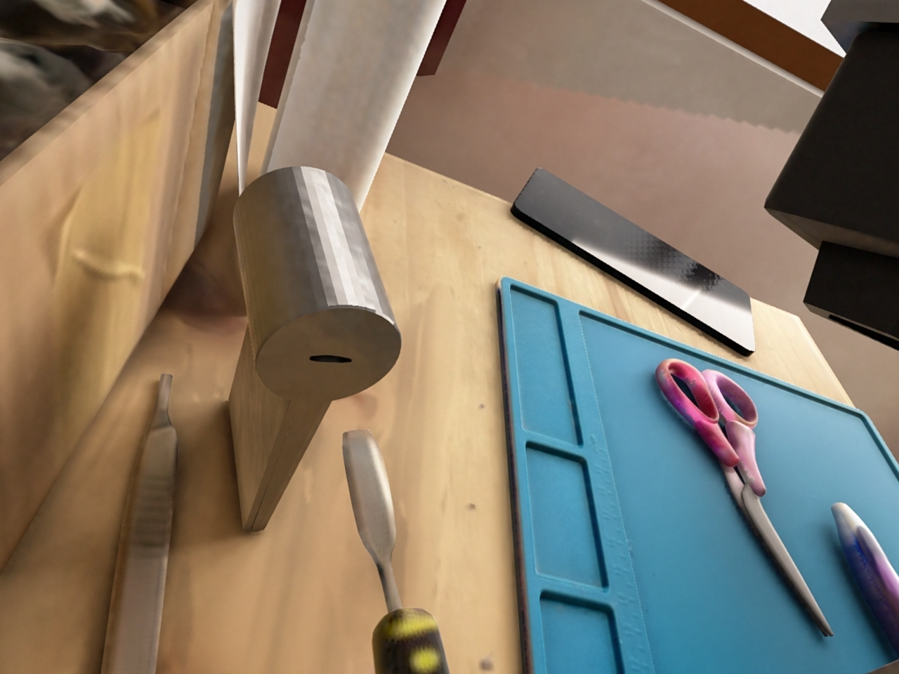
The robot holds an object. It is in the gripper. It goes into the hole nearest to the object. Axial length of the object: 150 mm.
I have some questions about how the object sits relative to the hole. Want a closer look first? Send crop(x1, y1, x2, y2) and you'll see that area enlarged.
crop(150, 320, 490, 660)
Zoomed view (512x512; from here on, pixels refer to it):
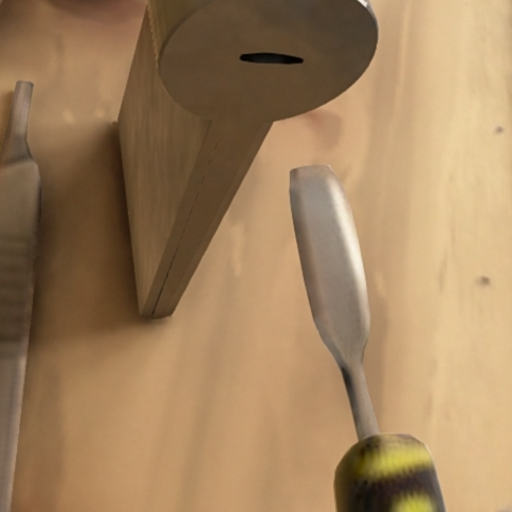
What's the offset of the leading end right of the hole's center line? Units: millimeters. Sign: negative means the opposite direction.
1
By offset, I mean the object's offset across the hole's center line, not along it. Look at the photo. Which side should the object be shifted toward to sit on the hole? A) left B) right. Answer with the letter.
A
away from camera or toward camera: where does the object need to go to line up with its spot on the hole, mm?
toward camera, 5 mm
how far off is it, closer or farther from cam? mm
farther, 5 mm
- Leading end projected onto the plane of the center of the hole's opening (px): [287, 76]
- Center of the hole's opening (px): [272, 58]
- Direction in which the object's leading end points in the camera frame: [-0.29, -0.74, 0.60]
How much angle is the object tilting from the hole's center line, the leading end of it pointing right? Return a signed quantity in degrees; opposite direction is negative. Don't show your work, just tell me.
0
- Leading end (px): [310, 165]
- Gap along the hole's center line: 15 mm
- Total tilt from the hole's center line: 0°
